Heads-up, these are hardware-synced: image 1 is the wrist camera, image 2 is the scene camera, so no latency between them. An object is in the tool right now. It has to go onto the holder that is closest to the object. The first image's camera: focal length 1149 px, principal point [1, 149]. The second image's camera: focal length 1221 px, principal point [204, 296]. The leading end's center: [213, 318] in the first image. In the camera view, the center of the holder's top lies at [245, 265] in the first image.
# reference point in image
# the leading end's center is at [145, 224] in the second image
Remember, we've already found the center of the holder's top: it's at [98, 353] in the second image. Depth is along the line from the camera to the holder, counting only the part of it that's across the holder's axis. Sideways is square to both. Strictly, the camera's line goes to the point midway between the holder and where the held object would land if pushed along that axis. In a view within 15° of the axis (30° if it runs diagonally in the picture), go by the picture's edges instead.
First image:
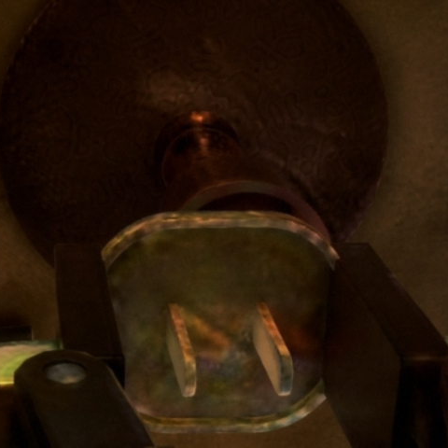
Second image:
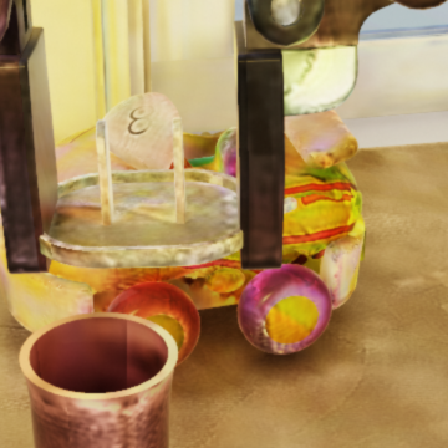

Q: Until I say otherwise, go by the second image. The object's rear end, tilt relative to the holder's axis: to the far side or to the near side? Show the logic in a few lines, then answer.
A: If it were straight, the object would be seen about 63° from end-on
It's seen about 66° from end-on
Its rear end leans 66 - 63 = 3° to the far side, so its leading end points to the near side
Final answer: Far side
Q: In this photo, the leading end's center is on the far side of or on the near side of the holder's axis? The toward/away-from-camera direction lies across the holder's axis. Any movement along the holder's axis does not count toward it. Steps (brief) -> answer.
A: The second image: leading end at [145, 224], holder at [98, 353]
The first image: leading end at [213, 318], holder at [245, 265]
Let g be the gap along the axis, d the offset away from the second image's camera, and s the offset to the right in the second image
s ≈ 9.0 mm
In the second image it looks 21.9 mm out along the axis: 0.84 g + 0.55 d - 0.01 s = 21.9
In the first image it looks 5.4 mm out along the axis: 0.38 g + 0.87 d - 0.32 s = 5.4
Solving: g = 27.9 mm, d = -2.7 mm
Final answer: Near side
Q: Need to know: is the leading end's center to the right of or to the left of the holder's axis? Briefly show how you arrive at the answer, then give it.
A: Leading end at [145, 224], holder at [98, 353]
Gap along the axis ≈ 28.0 mm
Pushed straight on, it lands at [147, 359]
Its miss has a component of 48.4 px right
Scale that way ≈ 5.39 px/mm
Offset = 48.4 / 5.39 = 9.0 mm
Final answer: Right
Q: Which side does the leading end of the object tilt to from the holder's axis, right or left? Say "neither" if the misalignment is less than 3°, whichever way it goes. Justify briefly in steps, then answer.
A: Leading end at [145, 224]
10 mm back along its center line: [142, 171]
If it were straight, that would be at [144, 172]
The difference has a component of 2.4 px left
At about 5.9 px/mm, that's 2.4 / 5.9 = 0.4 mm
Its rear end leans asin(0.4 / 10) = 2° that way, so its leading end points right
Final answer: neither
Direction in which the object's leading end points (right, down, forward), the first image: [0.00, -0.30, 0.96]
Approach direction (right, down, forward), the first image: [0.05, -0.25, 0.97]
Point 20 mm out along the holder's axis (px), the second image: [95, 259]
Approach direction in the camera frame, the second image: [-0.01, 0.86, 0.51]
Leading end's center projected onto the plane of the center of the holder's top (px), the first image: [191, 253]
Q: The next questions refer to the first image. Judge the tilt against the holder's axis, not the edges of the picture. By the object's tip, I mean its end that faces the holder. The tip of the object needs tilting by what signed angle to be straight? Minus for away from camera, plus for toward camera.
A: -3°
